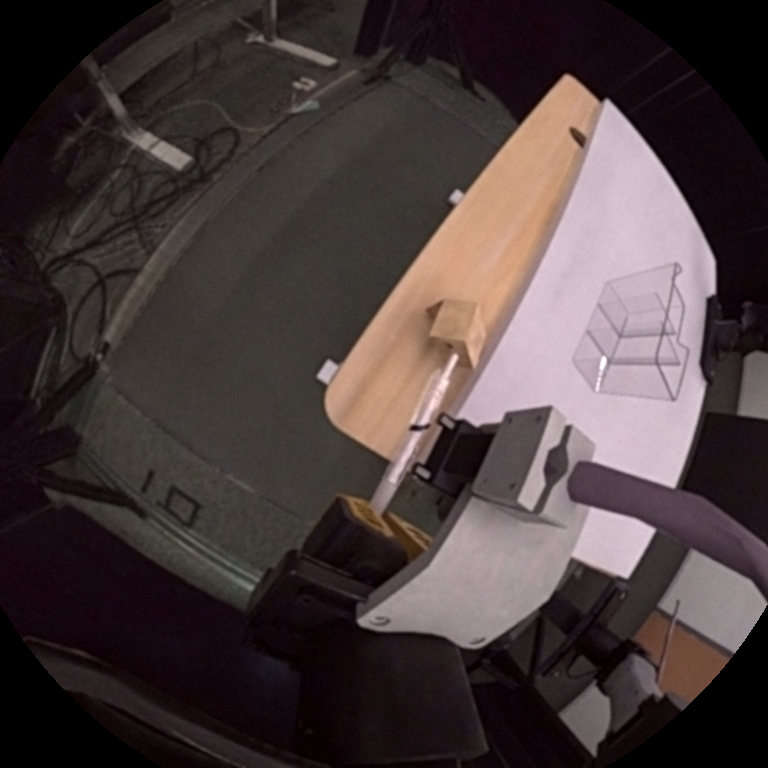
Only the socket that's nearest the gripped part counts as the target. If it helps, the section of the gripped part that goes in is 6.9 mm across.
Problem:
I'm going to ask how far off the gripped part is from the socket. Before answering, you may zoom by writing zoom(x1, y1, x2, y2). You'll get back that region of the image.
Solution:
zoom(390, 320, 490, 420)
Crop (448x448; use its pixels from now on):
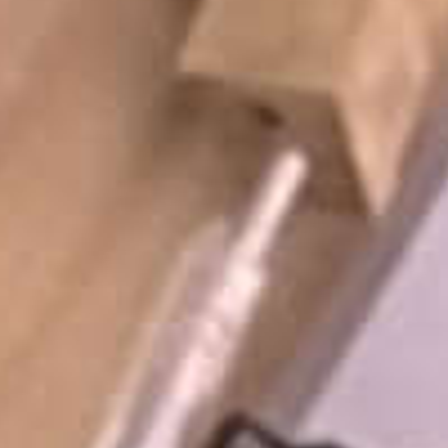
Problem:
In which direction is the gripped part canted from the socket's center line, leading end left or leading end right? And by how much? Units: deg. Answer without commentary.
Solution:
5° right
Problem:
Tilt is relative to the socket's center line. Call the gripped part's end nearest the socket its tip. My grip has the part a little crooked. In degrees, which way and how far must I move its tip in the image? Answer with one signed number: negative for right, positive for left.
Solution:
5°
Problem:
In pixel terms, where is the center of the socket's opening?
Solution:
[257, 112]
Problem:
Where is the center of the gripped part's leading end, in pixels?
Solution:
[296, 148]
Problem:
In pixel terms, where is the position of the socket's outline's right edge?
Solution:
[282, 122]
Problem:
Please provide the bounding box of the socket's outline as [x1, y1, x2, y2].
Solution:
[231, 97, 282, 128]
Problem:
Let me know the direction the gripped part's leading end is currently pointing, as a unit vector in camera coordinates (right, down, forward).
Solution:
[0.47, -0.84, 0.25]
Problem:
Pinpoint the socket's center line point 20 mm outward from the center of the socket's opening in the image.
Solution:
[213, 225]
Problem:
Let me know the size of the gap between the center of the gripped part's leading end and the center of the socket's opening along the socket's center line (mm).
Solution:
2.8
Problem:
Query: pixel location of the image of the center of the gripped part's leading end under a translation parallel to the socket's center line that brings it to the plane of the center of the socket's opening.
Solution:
[302, 133]
